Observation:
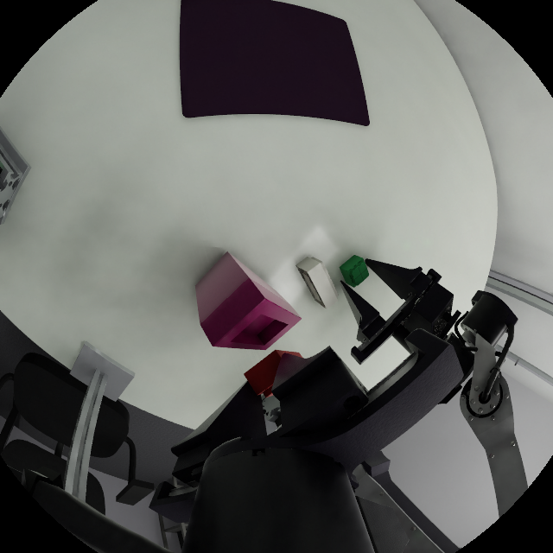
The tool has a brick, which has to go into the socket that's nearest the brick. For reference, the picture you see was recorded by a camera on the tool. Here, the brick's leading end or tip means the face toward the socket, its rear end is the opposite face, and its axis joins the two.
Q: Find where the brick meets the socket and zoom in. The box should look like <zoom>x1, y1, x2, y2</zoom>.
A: <zoom>180, 260, 300, 380</zoom>
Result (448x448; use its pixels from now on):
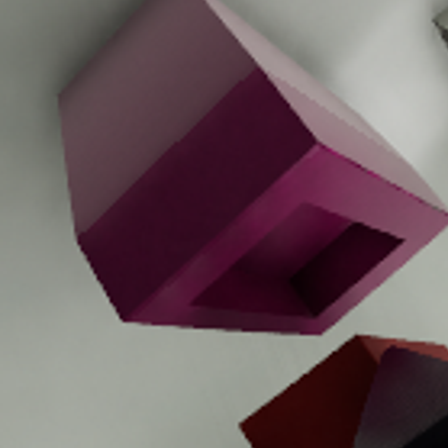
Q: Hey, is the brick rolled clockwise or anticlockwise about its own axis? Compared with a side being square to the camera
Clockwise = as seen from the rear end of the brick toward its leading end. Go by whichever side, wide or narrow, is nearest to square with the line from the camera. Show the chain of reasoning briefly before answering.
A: Across its leading end, its midline runs from [303, 419] to [407, 339]
Square to the camera, that would run from [296, 418] to [411, 342]
So it's rolled about 18° anticlockwise
So: anticlockwise
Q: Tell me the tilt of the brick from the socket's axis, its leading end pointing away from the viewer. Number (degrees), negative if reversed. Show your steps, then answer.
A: If it were straight, the brick would be seen about 79° from end-on
It's seen about 78° from end-on
Its rear end leans 79 - 78 = 1° toward the viewer, so its leading end points away from the viewer
So: 1
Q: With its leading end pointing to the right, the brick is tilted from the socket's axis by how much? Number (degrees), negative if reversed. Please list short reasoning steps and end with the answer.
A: Leading end at [354, 381]
10 mm back along its center line: [379, 416]
If it were straight, that would be at [380, 415]
The difference has a component of 1.3 px to the left
At about 4.43 px/mm, that's 1.3 / 4.43 = 0.3 mm
Its rear end leans asin(0.3 / 10) = 2° that way, so its leading end points to the right
So: 2
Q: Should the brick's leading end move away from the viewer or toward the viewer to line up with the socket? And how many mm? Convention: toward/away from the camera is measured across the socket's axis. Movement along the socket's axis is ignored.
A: Hard to tell from this view: probably between 4.0 mm toward and 6.0 mm away. A closer look or another angle would help.
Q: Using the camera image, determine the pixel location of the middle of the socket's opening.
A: [310, 269]
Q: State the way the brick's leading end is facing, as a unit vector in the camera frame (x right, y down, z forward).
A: [-0.55, -0.67, 0.49]
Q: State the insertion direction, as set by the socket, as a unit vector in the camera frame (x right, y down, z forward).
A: [-0.58, -0.67, 0.47]
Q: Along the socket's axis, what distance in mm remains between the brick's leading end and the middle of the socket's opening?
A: 27.8 mm
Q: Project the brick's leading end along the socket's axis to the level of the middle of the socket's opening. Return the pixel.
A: [287, 288]
